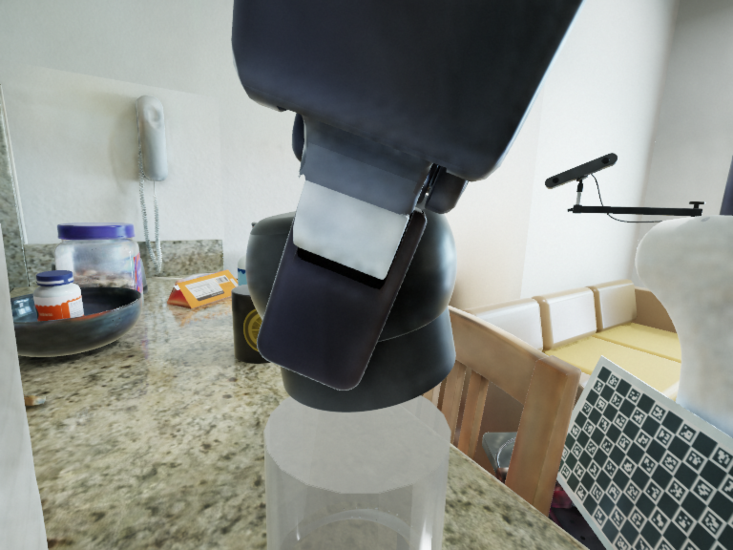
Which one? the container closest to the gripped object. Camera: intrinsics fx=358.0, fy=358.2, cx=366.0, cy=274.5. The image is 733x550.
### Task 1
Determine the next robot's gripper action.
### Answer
Tilt the gripped object's back end 10.5° to the right and 2.9° away from the viewer, pivoting on its bottom. Shift the gripped object 2 mm to the left and 19 mm toward the viewer. Then push it straight on.
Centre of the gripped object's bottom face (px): [368, 360]
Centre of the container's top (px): [358, 421]
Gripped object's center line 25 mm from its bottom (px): [354, 274]
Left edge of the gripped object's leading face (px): [285, 371]
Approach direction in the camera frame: [-0.03, 0.98, 0.19]
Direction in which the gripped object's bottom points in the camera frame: [0.15, 0.96, 0.24]
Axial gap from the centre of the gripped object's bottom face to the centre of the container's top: 7 mm
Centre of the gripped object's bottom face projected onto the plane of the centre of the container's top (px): [367, 381]
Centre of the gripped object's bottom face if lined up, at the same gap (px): [359, 395]
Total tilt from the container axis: 10.9°
